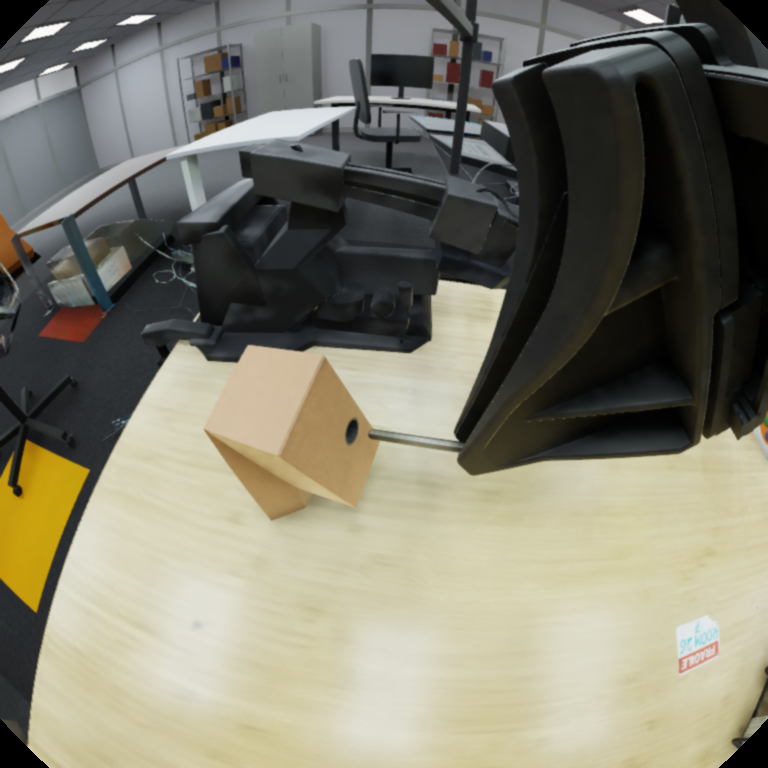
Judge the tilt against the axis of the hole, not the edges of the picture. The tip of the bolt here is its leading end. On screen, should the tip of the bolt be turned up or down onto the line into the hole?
up
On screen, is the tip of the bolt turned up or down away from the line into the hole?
down
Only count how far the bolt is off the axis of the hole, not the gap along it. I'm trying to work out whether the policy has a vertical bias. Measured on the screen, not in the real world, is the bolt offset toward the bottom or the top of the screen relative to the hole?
Top
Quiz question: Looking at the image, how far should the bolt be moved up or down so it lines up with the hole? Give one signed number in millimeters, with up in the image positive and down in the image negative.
-0.8 mm
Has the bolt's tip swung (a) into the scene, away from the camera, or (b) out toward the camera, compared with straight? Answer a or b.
a
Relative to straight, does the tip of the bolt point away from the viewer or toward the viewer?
away
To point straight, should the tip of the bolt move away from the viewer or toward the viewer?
toward
